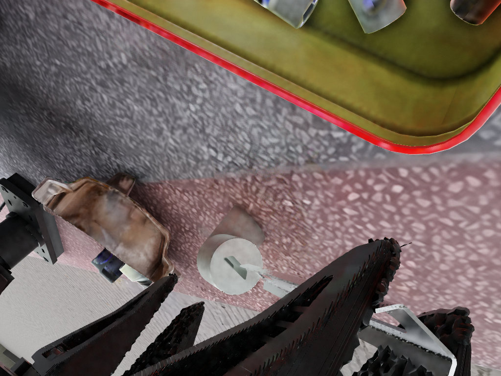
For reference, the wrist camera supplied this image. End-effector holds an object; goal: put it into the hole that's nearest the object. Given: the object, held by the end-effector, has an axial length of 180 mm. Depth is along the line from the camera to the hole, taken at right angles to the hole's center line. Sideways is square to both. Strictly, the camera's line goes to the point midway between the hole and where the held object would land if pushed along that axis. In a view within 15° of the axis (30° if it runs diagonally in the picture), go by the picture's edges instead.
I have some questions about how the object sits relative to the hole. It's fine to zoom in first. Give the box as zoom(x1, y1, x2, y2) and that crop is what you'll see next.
zoom(230, 210, 370, 350)
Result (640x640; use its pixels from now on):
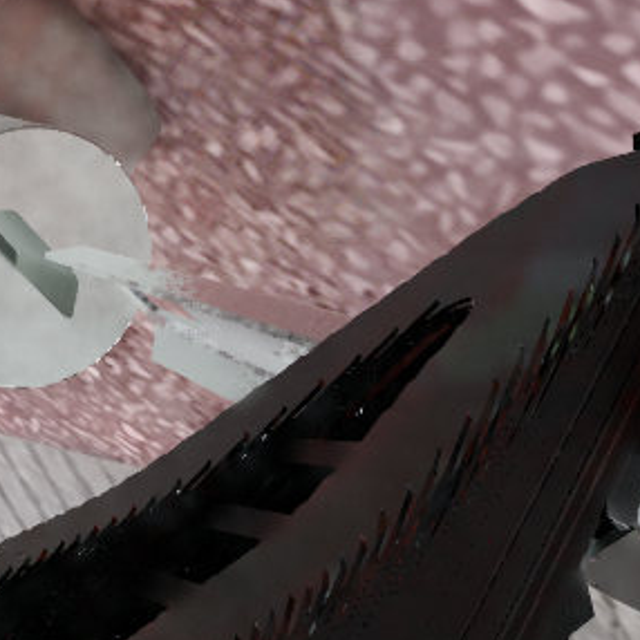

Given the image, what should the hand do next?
Swing the object's rear end 13 degrees further from the camera, pivoting on its leading end. Shift the object 0.6 mm toward the top of the picture and 2.6 mm nearer to the camera. Then guide it straight in.
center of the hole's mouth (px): (32, 257)
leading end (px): (111, 295)
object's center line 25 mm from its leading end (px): (147, 309)
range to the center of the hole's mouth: 28.1 cm
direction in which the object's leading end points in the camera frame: [-0.17, 0.14, 0.97]
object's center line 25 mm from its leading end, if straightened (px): (186, 328)
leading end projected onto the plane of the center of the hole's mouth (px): (46, 266)
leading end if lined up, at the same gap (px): (96, 284)
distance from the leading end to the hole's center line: 2.7 mm
